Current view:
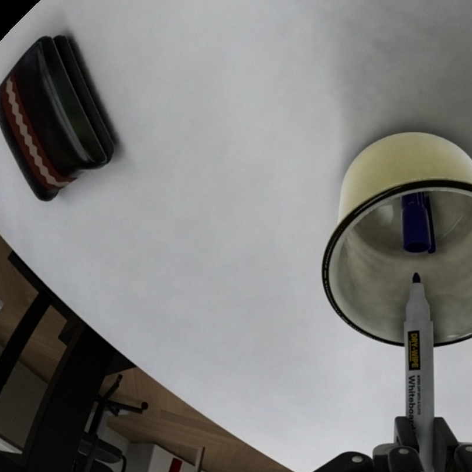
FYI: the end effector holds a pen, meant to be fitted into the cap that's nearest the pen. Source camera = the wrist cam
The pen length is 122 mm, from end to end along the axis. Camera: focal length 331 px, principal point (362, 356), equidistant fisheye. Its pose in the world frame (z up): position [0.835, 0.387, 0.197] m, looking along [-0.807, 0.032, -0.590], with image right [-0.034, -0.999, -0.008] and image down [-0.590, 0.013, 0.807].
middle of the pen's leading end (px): (416, 272)
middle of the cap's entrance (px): (417, 247)
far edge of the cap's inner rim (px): (417, 252)
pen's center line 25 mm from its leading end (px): (418, 316)
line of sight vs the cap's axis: 64°
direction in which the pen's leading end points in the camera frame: [0.00, -0.99, 0.13]
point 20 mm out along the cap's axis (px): (419, 280)
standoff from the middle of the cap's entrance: 14 mm
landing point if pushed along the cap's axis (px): (414, 249)
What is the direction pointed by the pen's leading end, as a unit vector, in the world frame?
[0.48, -0.01, -0.88]
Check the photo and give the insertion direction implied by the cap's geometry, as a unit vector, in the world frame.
[0.49, 0.00, -0.87]
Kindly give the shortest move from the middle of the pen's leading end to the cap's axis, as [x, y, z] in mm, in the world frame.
[2.2, -1.1, 1.2]
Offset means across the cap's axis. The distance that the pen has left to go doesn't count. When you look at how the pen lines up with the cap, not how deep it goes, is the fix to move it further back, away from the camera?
No
